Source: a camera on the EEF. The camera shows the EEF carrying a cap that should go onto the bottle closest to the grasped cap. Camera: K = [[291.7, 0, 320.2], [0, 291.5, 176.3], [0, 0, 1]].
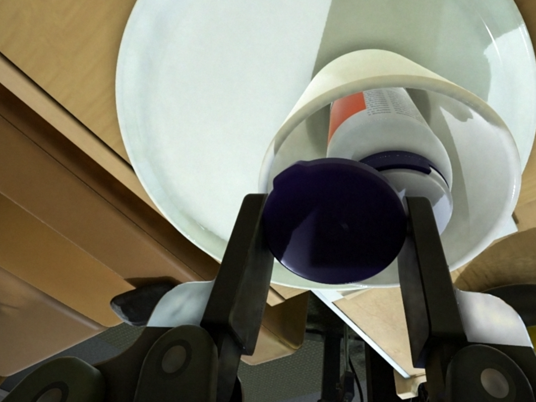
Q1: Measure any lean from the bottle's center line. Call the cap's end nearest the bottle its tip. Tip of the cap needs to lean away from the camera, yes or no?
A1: No
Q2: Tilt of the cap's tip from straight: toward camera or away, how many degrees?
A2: Away, 7°
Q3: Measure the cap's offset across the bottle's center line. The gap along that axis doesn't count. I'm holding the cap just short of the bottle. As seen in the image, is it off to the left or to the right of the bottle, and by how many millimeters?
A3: To the left, 18 mm
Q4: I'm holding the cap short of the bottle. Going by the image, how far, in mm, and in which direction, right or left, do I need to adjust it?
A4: 18 mm, right
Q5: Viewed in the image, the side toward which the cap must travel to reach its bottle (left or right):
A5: Right
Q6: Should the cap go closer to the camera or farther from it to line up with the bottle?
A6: Farther
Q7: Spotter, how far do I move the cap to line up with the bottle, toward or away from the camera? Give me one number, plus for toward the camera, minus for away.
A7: -12 mm
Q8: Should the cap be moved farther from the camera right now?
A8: Yes
